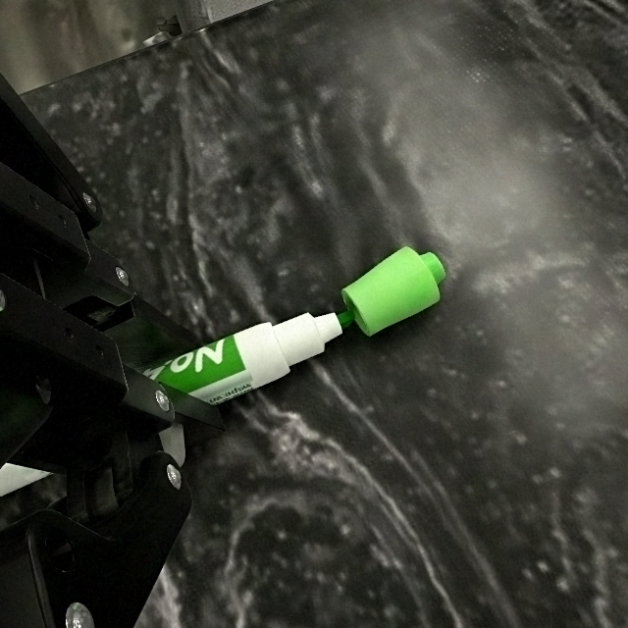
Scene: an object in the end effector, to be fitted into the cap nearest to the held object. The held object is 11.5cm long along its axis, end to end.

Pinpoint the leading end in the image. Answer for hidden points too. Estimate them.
(354,315)
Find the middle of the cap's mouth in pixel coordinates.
(355,313)
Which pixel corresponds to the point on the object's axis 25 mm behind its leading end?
(273,348)
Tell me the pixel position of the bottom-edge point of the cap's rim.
(366,332)
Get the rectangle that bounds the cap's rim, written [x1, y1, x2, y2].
[343, 294, 367, 332]
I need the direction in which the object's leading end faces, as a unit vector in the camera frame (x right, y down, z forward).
[0.92, -0.38, 0.06]
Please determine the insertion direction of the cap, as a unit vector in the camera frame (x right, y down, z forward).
[0.86, -0.50, 0.12]
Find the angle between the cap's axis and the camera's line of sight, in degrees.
80 degrees
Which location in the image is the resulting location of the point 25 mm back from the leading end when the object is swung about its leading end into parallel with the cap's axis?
(279,359)
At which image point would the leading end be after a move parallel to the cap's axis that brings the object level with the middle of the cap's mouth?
(355,314)
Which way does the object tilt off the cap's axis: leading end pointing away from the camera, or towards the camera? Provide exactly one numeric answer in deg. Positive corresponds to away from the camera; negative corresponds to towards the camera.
-3
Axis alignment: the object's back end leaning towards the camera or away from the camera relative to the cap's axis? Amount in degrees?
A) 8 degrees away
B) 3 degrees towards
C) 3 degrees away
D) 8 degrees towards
C
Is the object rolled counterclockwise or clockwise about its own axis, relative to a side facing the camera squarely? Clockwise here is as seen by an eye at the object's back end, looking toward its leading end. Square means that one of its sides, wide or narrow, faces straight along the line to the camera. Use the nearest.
counterclockwise
